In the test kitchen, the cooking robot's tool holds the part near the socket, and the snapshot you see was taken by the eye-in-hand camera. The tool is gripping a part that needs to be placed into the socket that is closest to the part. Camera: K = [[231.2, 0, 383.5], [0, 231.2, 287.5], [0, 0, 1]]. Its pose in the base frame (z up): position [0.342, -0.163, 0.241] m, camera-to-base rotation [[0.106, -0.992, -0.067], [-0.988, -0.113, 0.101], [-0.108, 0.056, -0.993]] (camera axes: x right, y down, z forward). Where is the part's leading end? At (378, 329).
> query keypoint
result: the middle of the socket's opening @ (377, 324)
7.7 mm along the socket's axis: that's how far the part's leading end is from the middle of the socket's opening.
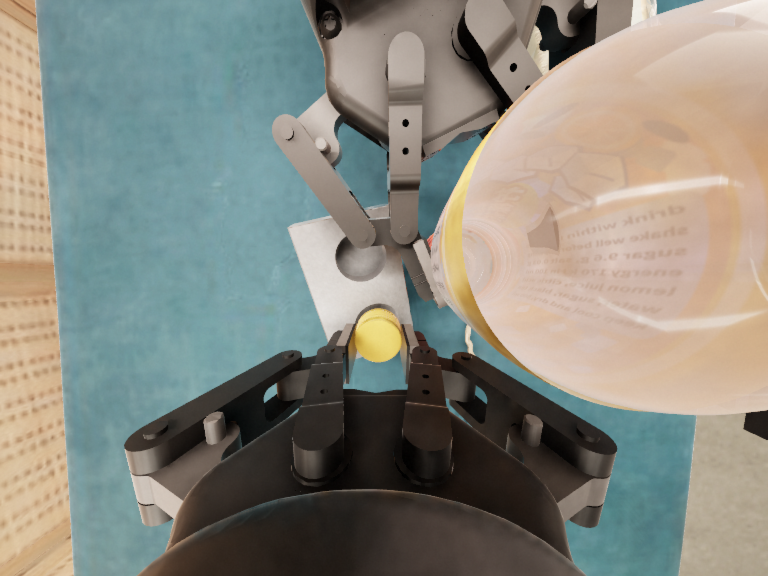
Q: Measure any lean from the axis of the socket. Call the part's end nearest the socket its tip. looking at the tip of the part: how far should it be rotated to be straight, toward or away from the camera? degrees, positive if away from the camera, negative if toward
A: -14°
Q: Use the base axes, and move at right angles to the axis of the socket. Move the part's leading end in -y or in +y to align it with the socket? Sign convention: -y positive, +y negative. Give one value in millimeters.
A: 0.6
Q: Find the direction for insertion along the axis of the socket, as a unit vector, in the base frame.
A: [0.26, 0.34, -0.90]
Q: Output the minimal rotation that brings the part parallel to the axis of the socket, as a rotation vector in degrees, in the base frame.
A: [12, -10, 0]
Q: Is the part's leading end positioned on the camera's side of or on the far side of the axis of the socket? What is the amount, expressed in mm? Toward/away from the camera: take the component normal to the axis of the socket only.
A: 0.3 mm to the camera's side
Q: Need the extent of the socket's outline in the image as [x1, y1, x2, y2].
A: [354, 303, 399, 343]
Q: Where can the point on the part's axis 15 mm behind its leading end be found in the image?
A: (378, 337)
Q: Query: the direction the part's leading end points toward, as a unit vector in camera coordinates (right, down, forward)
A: [-0.01, -0.17, 0.99]
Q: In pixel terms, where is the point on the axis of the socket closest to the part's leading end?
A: (379, 329)
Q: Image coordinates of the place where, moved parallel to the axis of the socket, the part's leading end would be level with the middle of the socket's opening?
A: (376, 324)
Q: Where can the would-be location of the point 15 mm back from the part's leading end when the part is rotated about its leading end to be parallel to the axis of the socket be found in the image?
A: (383, 341)
